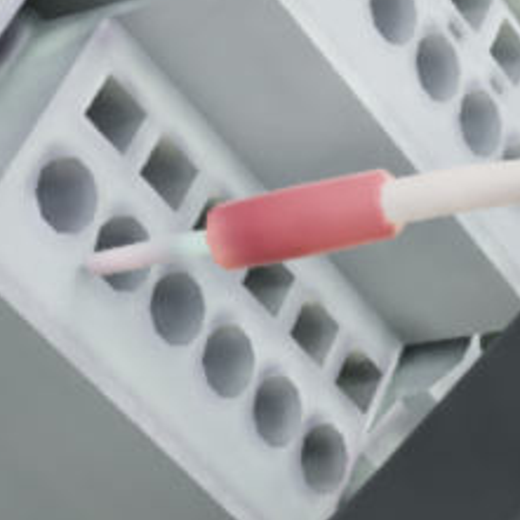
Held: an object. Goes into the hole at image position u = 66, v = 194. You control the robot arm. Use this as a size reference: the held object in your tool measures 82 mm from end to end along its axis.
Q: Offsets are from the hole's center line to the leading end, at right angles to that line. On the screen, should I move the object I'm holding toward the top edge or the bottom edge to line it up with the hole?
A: top
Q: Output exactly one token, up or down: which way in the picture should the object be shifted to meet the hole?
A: up
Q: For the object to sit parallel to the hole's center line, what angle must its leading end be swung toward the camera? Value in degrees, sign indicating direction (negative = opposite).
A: -11
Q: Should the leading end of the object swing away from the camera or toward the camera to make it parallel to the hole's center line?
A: away
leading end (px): (92,265)
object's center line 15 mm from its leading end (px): (335,216)
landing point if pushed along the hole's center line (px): (79,267)
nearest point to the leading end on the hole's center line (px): (79,191)
